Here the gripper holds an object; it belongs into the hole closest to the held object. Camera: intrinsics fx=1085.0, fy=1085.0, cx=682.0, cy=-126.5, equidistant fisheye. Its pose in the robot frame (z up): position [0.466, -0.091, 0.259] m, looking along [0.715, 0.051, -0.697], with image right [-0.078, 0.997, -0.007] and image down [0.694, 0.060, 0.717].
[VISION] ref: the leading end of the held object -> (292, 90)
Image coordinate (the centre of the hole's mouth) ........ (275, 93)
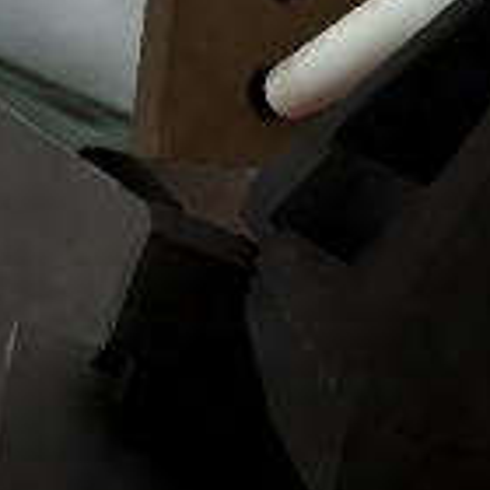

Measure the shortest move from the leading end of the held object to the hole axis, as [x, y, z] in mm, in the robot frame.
[0.4, 0.4, 0.0]
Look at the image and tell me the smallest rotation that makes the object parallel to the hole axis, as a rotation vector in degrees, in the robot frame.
[2, 6, -6]
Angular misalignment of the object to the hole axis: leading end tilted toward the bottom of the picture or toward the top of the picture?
Down
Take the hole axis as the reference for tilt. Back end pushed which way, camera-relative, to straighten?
Away from the camera.
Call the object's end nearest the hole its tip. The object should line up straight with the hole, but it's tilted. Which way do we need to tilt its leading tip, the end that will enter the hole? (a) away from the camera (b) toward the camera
b
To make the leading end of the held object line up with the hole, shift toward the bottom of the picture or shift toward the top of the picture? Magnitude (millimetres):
Down, 0.3 mm
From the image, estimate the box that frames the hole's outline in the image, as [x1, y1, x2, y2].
[247, 63, 302, 123]
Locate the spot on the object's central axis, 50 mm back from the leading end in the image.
(354, 52)
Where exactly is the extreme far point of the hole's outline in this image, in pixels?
(302, 90)
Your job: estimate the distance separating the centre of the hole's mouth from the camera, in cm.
30.7 cm
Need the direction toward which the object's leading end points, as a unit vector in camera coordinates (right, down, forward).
[-0.59, 0.34, 0.73]
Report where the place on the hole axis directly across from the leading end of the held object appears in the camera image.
(293, 91)
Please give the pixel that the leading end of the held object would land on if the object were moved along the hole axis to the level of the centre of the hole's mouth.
(273, 92)
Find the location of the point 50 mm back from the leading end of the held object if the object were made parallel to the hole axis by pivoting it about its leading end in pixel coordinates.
(367, 82)
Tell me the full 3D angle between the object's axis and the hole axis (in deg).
8.5 degrees
